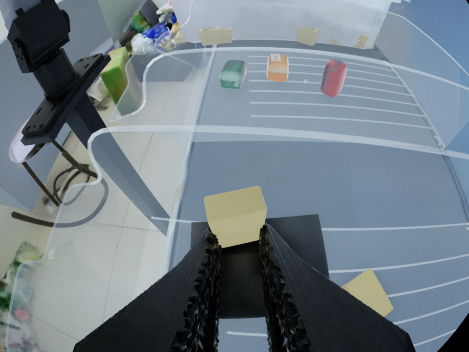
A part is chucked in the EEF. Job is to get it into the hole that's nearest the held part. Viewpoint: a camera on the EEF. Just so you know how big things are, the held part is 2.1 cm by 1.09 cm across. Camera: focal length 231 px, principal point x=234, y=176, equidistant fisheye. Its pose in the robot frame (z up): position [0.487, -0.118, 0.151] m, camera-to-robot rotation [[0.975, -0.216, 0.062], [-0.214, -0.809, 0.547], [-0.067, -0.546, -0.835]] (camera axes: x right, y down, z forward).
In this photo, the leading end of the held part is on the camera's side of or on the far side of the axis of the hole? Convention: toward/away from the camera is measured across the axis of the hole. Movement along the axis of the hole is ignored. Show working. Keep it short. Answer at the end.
Lower end at x=238, y=234, hole at x=240, y=240
Gap along the axis ≈ 4.6 mm
Pushed straight in, it lands at x=238, y=237
Its miss has a component of 3.8 px away from the camera
Scale that way ≈ 1.93 px/mm
Offset = 3.8 / 1.93 = 2.0 mm
Final answer: Far side
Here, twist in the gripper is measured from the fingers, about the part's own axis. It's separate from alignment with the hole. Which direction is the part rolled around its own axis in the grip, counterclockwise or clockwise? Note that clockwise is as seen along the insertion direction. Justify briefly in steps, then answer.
Across its lower end, its midline runs from x=216, y=238 to x=259, y=229
Square in the fingers, that would run from x=215, y=234 to x=260, y=232
So it's rolled about 11° counterclockwise
Final answer: Counterclockwise
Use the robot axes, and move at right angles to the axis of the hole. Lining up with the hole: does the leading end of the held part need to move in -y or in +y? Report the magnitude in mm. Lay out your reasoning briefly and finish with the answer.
Move right ≈ 0.6 mm, along [1.00, -0.08, 0.00]
Move away from the camera ≈ -2.0 mm, along [0.08, 1.00, 0.00]
y: 0.6 × -0.08 + -2.0 × 1.0 = -2.0 mm
Final answer: 2.0 mm -y
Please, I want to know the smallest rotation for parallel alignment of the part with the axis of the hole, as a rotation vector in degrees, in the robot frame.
[1, -1, 0]
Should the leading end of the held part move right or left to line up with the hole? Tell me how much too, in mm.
0.6 mm right
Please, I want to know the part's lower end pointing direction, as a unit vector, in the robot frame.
[-0.02, -0.01, -1.00]
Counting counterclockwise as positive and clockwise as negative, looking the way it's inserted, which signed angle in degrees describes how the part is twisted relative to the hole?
10°
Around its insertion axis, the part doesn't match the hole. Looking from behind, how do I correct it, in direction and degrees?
Clockwise by 10°
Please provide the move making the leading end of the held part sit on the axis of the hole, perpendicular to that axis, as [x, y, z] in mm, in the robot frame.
[0.5, -2.0, 0.0]
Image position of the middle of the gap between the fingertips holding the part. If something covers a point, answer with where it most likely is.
x=239, y=234
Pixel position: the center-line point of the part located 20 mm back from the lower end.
x=236, y=217
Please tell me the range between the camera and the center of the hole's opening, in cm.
11.4 cm
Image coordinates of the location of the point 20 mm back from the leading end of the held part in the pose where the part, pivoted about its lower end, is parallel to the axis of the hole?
x=235, y=217
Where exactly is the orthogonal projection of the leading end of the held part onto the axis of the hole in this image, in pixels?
x=240, y=237
